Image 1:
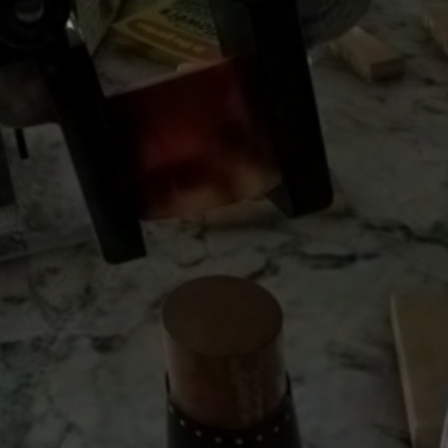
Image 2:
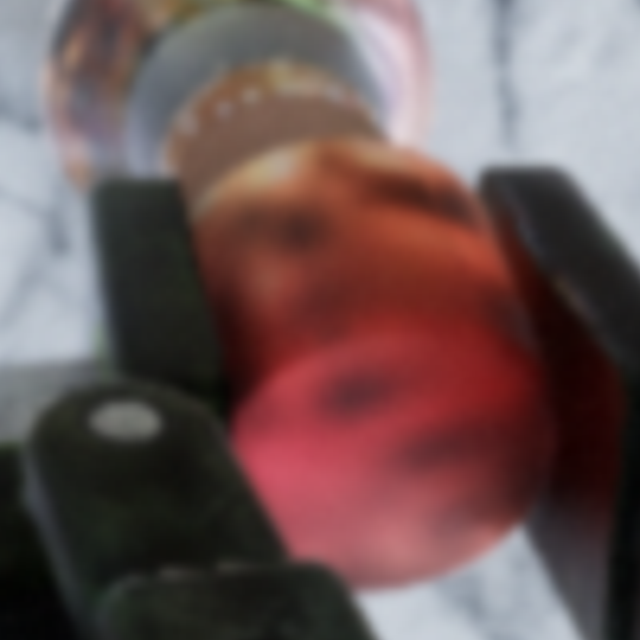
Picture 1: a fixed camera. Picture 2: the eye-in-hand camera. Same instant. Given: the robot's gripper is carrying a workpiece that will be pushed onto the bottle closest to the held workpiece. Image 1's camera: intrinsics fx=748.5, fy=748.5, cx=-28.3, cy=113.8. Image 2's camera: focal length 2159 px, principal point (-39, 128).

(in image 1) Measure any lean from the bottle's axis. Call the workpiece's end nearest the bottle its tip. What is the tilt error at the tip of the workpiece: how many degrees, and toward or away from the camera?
22.5° toward the camera
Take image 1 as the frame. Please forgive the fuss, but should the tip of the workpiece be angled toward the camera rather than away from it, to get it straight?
No
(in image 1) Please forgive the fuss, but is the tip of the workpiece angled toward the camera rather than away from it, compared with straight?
Yes
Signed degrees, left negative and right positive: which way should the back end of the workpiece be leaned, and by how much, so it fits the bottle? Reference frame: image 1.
+11.2°
